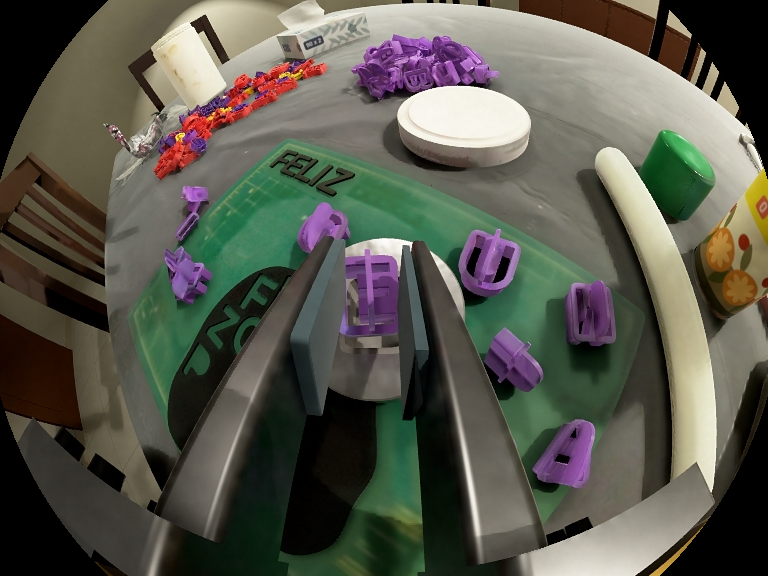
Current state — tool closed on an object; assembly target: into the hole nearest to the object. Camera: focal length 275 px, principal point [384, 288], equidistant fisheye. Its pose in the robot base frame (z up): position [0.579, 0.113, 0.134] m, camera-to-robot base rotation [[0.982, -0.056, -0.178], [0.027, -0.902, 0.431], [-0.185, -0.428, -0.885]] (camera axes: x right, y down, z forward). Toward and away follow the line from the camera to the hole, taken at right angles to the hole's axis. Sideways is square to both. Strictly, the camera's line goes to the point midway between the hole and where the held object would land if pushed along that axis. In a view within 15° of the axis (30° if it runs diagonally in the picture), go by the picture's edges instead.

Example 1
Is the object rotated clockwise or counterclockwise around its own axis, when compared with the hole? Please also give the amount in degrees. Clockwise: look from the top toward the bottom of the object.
6 degrees counterclockwise

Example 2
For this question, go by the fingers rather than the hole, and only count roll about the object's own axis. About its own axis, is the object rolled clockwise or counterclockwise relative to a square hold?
Counterclockwise

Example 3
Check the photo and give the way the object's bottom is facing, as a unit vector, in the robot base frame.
[-0.23, 0.05, -0.97]

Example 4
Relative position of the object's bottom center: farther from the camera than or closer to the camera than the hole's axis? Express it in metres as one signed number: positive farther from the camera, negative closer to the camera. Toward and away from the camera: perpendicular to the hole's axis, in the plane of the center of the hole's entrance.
-0.0005

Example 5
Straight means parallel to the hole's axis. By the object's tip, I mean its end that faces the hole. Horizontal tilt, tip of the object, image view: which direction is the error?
Left

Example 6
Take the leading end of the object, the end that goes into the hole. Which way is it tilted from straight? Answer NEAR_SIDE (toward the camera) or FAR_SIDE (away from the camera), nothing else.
FAR_SIDE

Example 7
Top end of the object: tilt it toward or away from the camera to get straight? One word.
away

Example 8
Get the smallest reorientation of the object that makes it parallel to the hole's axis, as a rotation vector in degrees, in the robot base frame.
[-3, -13, 0]

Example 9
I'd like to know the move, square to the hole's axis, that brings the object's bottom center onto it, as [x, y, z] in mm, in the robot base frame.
[0.2, 0.7, 0.0]
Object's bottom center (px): [369, 304]
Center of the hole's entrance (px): [374, 310]
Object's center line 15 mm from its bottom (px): [369, 288]
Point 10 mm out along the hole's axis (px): [368, 300]
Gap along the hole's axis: 0.0080 m
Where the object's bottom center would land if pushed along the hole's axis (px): [374, 312]
